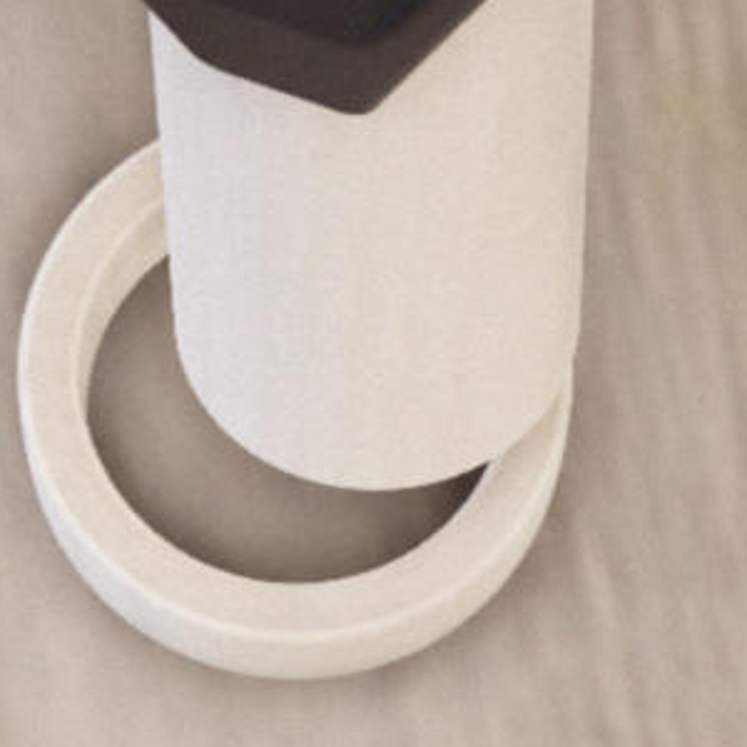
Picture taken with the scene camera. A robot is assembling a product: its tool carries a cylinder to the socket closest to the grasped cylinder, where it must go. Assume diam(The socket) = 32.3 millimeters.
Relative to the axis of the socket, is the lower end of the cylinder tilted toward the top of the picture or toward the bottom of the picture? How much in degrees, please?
Down, 16°
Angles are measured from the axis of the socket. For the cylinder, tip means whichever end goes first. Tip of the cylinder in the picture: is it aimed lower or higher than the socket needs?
lower
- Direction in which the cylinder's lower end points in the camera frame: [0.07, 0.49, 0.87]
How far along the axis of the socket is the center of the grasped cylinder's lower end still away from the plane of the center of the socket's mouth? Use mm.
Hard to tell from nearly end-on: probably 0 to 41 mm. A look from the side would help.
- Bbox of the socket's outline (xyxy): [76, 157, 514, 584]
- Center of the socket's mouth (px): x=293, y=369
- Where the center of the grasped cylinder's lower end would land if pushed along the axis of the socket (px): x=374, y=344
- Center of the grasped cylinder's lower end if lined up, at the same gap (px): x=294, y=338
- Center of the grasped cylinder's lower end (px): x=376, y=312
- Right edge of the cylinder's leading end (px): x=579, y=308
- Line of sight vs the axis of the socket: 14°
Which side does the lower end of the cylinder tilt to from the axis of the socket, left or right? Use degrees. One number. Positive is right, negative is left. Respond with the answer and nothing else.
1
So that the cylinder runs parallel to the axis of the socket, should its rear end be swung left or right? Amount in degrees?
Right, 1°
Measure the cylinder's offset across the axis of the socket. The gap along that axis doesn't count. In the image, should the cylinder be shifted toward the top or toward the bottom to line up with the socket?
Toward the bottom
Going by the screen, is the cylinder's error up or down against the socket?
The error is up on the screen.
